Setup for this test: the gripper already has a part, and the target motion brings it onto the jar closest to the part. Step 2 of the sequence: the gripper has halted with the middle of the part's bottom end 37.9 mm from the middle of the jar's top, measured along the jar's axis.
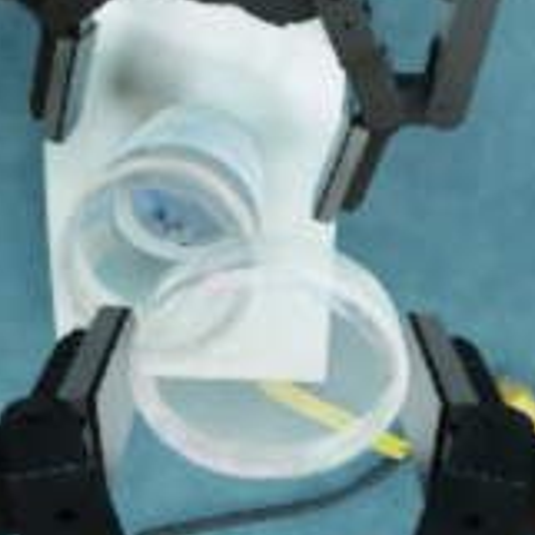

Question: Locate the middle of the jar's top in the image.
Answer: (152, 278)
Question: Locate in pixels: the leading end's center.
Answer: (268, 352)
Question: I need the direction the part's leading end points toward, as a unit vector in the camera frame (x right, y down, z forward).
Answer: [-0.07, -0.49, 0.87]
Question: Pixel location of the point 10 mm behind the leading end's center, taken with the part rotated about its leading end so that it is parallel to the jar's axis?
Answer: (268, 376)
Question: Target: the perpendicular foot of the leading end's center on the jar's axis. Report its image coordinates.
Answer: (124, 346)
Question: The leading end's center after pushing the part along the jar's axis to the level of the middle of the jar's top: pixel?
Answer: (269, 283)
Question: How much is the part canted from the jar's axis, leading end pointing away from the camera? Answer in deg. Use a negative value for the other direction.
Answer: -10
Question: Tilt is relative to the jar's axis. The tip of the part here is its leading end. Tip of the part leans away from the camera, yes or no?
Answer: No
